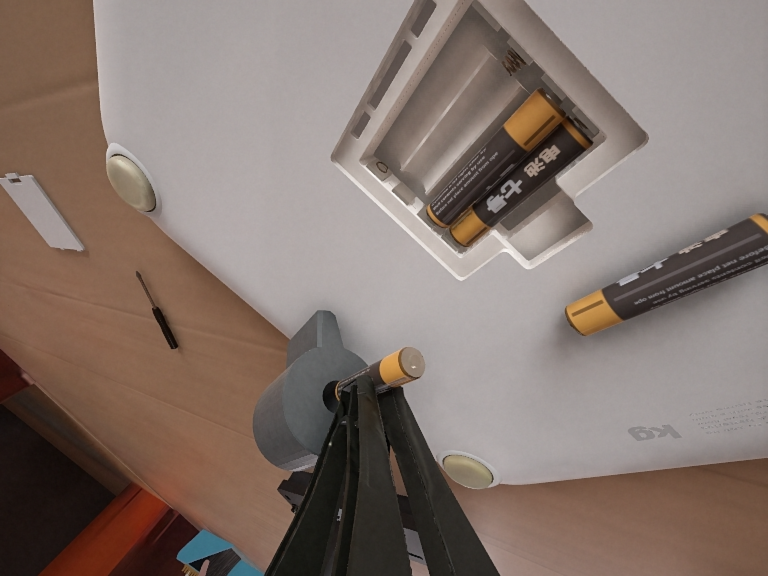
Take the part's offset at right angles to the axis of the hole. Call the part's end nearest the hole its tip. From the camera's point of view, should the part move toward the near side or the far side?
Toward the near side.
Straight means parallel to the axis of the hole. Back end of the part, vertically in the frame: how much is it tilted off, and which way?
3°, down
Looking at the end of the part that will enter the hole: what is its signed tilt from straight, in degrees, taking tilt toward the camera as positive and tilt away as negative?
-3°
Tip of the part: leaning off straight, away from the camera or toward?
Away
